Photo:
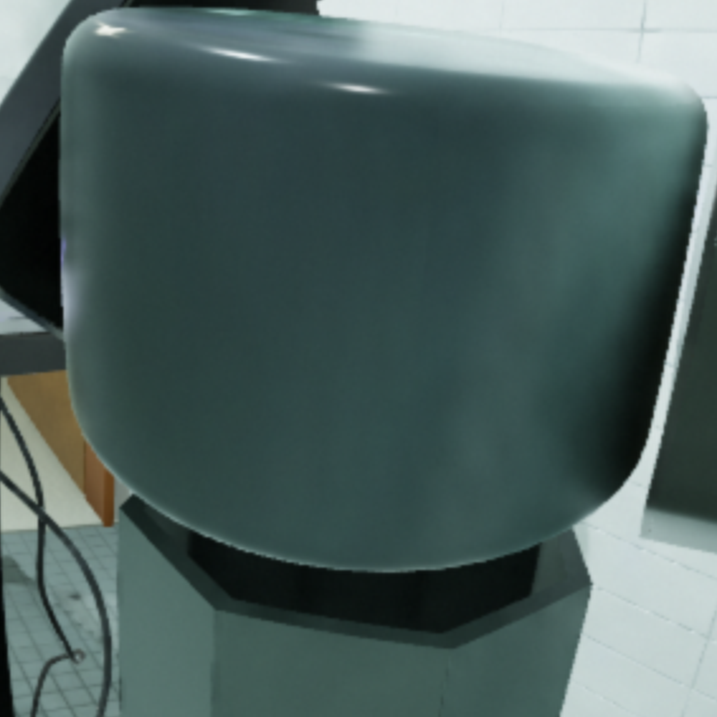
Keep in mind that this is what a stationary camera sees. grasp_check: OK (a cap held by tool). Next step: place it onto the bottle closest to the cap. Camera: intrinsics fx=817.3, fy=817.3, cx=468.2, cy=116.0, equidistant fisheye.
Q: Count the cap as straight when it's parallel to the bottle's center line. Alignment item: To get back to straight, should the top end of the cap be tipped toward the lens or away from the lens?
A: The top end should be tipped 12° away from the lens.
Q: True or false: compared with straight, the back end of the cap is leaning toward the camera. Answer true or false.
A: true
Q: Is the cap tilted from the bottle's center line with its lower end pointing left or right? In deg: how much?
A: Right, 2 deg
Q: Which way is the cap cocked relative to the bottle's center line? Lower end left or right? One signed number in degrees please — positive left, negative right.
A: -2
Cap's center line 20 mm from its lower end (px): x=394, y=93
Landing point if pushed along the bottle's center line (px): x=349, y=512
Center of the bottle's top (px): x=363, y=515
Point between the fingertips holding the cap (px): x=308, y=448
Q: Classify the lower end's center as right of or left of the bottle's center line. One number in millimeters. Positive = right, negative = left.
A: -1
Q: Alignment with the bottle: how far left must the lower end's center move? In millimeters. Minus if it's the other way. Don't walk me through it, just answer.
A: -1
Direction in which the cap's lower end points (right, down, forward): [-0.12, 0.98, 0.16]
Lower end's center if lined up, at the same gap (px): x=378, y=405
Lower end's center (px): x=363, y=402
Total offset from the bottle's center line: 1 mm
